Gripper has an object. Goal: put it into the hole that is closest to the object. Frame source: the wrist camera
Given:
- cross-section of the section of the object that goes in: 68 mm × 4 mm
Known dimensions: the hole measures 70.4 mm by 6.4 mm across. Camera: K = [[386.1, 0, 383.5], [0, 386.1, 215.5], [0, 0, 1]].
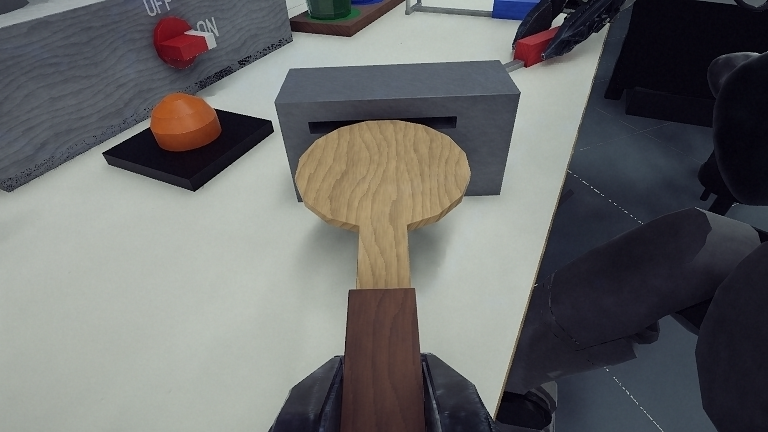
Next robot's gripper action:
Tilt the object's rear end 3° toward the viewer, pivoting on its leading end. Move the object 3 mm away from the viewer. Then push it straight in.
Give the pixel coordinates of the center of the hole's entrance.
(382, 125)
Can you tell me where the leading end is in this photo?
(382, 123)
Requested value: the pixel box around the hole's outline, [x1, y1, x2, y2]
[307, 116, 457, 133]
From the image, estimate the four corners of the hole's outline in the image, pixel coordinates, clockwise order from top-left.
(307, 121), (457, 116), (456, 128), (310, 133)
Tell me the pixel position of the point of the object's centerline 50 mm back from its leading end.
(382, 195)
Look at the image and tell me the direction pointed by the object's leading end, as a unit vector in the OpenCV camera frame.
[-0.01, -0.70, 0.71]
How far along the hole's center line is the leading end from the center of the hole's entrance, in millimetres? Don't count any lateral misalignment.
4 mm
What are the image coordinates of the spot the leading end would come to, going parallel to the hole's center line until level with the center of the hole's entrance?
(382, 119)
